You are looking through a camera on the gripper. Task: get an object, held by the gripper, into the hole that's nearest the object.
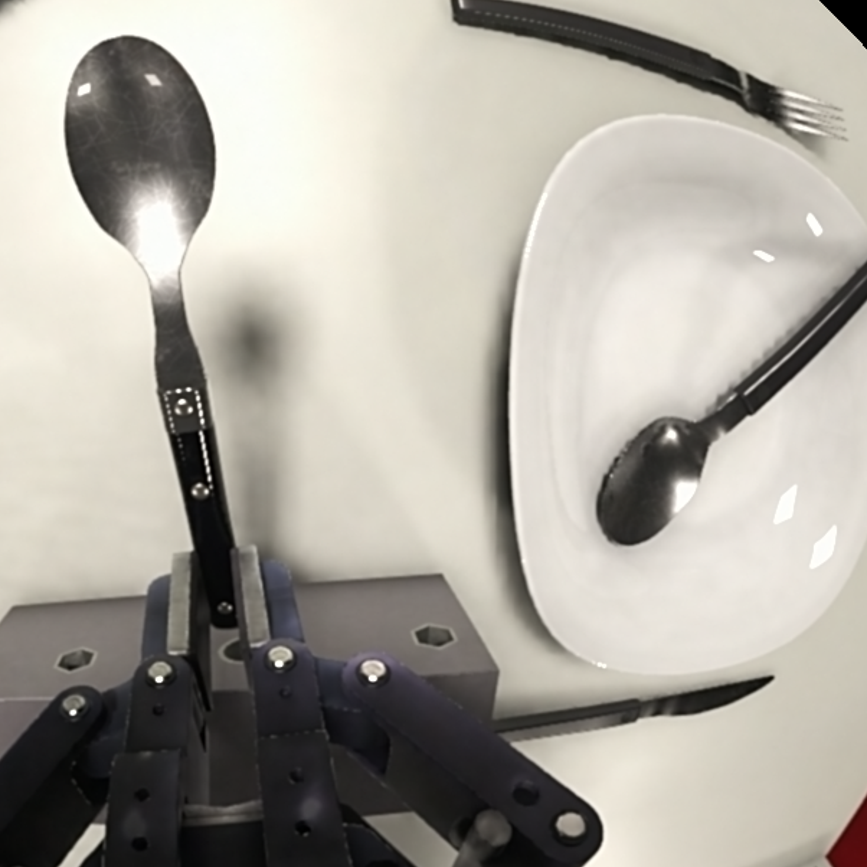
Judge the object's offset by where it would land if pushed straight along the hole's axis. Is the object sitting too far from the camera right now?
No
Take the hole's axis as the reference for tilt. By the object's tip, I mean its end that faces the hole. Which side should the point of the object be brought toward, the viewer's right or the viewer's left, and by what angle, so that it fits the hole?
The viewer's left, 3°
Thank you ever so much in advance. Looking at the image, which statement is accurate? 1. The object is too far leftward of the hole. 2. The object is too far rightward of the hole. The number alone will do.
1
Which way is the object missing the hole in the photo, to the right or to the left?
It's missing it to the left.
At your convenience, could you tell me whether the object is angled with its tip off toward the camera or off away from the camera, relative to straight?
Away
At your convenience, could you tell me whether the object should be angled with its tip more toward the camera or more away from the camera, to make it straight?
Toward
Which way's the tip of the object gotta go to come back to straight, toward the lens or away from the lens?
Toward
